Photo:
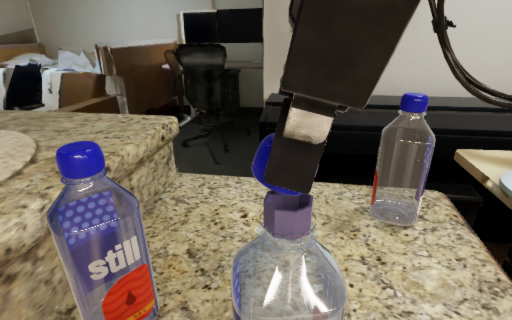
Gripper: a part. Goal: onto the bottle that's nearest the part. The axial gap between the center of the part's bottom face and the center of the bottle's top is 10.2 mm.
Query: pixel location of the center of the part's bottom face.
[278, 178]

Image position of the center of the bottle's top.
[288, 198]

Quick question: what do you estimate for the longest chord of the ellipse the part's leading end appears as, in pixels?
60 px

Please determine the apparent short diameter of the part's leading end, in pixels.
25 px

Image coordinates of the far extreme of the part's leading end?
[279, 166]

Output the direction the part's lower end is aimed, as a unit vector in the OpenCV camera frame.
[-0.33, 0.86, 0.40]

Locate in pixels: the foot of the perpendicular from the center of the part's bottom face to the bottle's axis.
[289, 181]

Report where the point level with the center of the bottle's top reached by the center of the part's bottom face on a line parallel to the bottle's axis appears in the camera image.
[278, 195]

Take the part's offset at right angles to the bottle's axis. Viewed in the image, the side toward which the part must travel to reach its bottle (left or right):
Right

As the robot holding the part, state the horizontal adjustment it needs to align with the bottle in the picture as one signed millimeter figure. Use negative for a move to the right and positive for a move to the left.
-5 mm

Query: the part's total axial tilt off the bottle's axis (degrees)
20°
